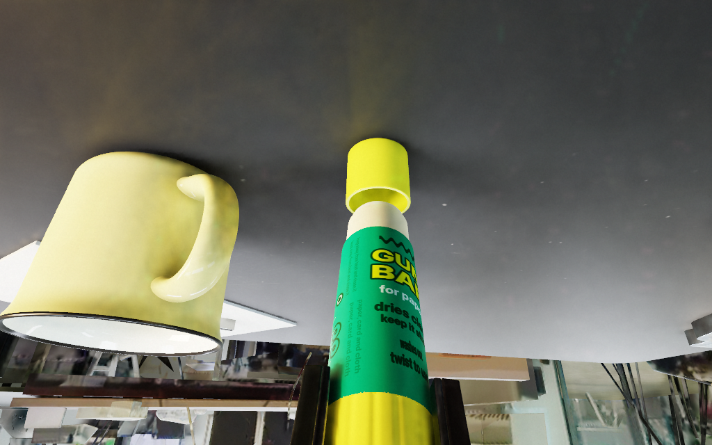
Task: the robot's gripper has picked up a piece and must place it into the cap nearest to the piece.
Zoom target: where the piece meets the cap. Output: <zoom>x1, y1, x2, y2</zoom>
<zoom>180, 135, 490, 445</zoom>
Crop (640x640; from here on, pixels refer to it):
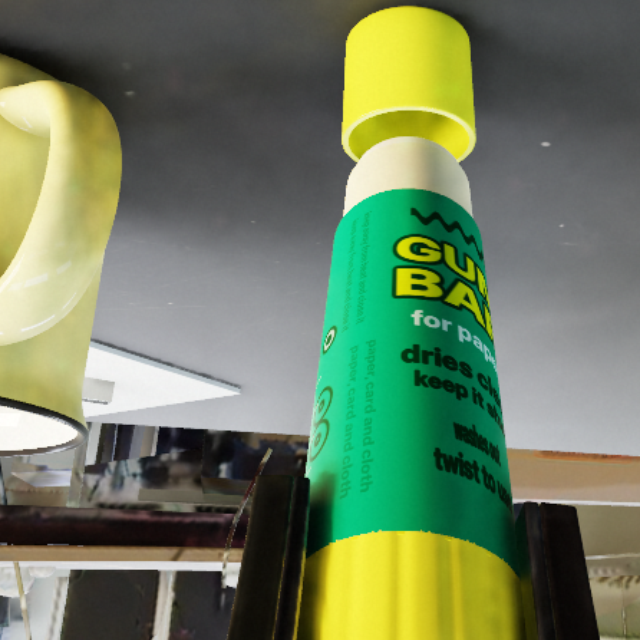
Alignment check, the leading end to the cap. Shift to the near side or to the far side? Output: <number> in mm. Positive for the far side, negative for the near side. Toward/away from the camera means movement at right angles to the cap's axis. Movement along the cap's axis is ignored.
-0.5
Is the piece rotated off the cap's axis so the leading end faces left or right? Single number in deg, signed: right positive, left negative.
0
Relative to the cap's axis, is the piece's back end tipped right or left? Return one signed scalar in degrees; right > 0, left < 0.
0
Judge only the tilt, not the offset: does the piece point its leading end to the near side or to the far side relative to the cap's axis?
far side
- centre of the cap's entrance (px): [408, 143]
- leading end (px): [407, 181]
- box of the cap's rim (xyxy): [348, 110, 468, 171]
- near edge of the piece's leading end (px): [407, 134]
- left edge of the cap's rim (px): [348, 143]
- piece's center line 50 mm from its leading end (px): [407, 345]
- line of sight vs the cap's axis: 59 degrees
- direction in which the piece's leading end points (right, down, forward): [0.05, -0.57, 0.82]
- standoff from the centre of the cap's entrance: 9.8 mm
